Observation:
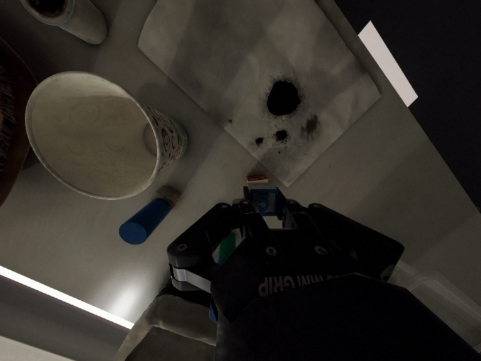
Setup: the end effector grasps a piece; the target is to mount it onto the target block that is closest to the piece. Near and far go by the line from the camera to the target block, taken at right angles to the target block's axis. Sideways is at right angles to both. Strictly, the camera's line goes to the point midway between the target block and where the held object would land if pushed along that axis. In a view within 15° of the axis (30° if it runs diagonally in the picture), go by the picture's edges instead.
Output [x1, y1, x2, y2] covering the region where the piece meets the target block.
[210, 120, 310, 220]
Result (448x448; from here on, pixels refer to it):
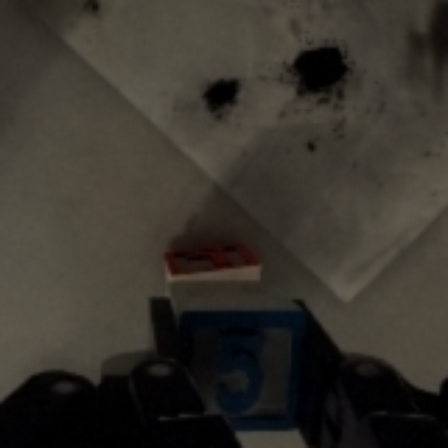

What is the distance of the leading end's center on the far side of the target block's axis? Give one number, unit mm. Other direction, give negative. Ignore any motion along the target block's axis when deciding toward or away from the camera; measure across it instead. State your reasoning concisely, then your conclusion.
Leading end at [217, 333], target block at [220, 314]
Gap along the axis ≈ 29.8 mm
Pushed straight on, it lands at [203, 297]
Its miss has a component of 22.5 px toward the camera
Scale that way ≈ 2.9 px/mm
Offset = 22.5 / 2.9 = 7.8 mm
Answer: -7.8

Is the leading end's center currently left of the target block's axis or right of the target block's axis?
left

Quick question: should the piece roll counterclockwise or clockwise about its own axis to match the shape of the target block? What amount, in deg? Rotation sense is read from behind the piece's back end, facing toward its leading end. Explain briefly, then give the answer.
Across its leading end, its midline runs from [165, 333] to [270, 333]
Matched to the target block, that would run from [165, 340] to [270, 326]
So it's rolled about 8° clockwise
Answer: 8° counterclockwise

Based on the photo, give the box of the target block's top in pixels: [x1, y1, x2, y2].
[170, 264, 267, 362]

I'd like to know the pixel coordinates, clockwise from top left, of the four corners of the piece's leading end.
[166, 280], [272, 280], [267, 383], [163, 384]

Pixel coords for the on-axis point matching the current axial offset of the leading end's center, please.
[237, 352]
